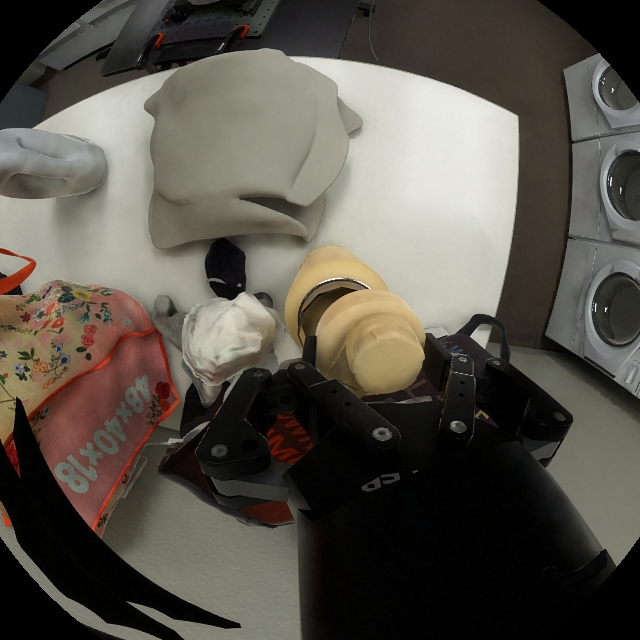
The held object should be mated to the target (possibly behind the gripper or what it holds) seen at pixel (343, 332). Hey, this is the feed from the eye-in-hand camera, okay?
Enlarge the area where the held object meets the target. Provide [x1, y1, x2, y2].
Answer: [170, 230, 420, 480]
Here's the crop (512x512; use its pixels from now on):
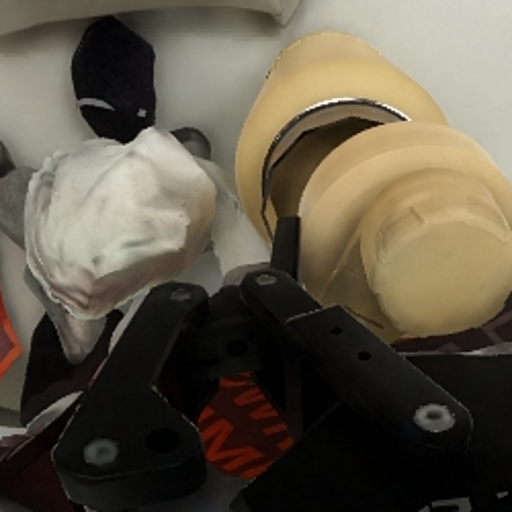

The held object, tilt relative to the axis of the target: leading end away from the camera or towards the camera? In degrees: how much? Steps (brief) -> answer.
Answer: If it were straight, the held object would be seen about 25° from end-on
It's seen about 33° from end-on
Its rear end leans 33 - 25 = 8° away from the camera, so its leading end points towards the camera
Answer: Towards, 8°

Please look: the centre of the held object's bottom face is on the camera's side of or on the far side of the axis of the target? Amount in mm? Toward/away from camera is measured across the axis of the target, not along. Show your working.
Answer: Leading end at [403, 219], target at [355, 208]
Gap along the axis ≈ 6.4 mm
Pushed straight on, it lands at [400, 212]
Its miss has a component of 16.8 px away from the camera
Scale that way ≈ 2.74 px/mm
Offset = 16.8 / 2.74 = 6.1 mm
Answer: Far side, 6.1 mm

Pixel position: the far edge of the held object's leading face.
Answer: [425, 296]

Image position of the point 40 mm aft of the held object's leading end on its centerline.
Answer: [428, 297]

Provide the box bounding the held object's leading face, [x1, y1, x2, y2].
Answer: [298, 120, 503, 301]

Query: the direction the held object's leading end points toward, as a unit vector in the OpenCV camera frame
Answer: [-0.02, -0.46, 0.89]

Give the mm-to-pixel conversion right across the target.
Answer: 3.0

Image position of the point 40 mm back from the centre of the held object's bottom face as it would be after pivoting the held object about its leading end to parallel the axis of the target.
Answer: [427, 278]
